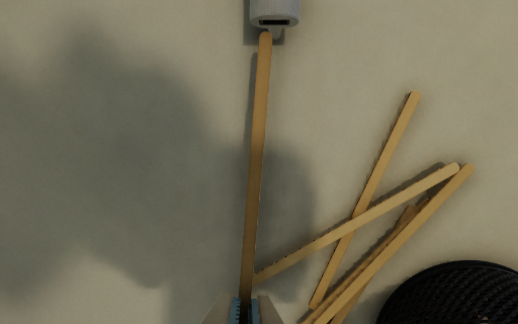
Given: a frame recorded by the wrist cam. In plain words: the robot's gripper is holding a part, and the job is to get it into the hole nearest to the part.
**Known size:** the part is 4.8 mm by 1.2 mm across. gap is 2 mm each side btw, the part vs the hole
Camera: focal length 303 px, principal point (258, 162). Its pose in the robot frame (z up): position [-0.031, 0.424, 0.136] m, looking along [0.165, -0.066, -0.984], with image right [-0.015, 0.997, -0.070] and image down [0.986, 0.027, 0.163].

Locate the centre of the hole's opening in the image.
(274, 22)
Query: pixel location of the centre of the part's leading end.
(266, 32)
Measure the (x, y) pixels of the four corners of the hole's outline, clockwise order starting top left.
(261, 20), (287, 20), (286, 24), (262, 24)
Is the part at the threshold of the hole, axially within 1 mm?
no
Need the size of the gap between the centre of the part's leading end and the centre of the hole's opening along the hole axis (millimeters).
3.0 mm
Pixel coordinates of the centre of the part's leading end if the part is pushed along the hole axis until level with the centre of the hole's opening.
(266, 22)
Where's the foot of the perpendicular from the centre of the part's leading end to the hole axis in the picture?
(274, 31)
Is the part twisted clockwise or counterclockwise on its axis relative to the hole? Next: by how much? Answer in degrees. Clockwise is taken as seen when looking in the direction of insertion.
Hard to tell from this view: probably between 1° counterclockwise and 36° counterclockwise. I'd look again from closer, or from another side.
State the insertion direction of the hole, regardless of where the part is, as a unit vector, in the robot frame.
[-1.00, 0.00, 0.00]
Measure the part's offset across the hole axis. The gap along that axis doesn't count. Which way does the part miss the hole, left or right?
left
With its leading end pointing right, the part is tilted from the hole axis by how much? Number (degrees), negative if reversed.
4
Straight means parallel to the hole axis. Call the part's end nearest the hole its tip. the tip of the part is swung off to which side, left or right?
right
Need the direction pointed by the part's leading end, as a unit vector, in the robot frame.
[-1.00, 0.06, -0.08]
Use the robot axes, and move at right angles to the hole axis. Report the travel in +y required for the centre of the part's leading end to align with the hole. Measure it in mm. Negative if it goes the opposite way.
2.7
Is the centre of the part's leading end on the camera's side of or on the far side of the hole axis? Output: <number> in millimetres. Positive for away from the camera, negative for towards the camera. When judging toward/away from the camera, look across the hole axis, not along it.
0.6
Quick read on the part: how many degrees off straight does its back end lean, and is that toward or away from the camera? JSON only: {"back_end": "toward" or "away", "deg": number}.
{"back_end": "toward", "deg": 4}
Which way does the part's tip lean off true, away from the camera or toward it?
Away
